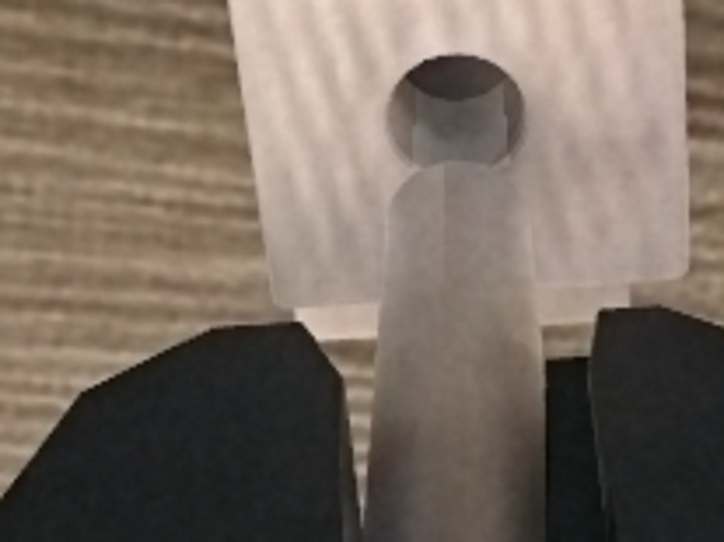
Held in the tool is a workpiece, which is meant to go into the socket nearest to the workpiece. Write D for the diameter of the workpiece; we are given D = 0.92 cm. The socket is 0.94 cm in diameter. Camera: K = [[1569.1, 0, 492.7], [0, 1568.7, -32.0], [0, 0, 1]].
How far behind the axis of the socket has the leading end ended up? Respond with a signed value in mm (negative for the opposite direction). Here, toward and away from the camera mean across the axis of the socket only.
2
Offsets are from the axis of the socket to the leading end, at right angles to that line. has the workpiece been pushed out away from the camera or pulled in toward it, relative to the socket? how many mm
pushed out away from the camera, 2 mm
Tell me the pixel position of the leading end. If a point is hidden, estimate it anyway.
(458, 221)
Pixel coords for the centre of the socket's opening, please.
(456, 121)
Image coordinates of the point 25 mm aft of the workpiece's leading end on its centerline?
(460, 486)
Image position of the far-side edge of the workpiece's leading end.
(458, 282)
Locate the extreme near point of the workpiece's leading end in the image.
(458, 157)
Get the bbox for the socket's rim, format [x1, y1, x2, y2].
[386, 57, 526, 182]
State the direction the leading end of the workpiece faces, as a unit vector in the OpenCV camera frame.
[-0.02, -0.37, 0.93]
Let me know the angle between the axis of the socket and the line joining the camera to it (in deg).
27.1°
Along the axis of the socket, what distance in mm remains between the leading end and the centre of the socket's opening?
9 mm
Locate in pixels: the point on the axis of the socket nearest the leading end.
(456, 188)
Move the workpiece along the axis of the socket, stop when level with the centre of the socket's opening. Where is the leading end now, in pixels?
(458, 152)
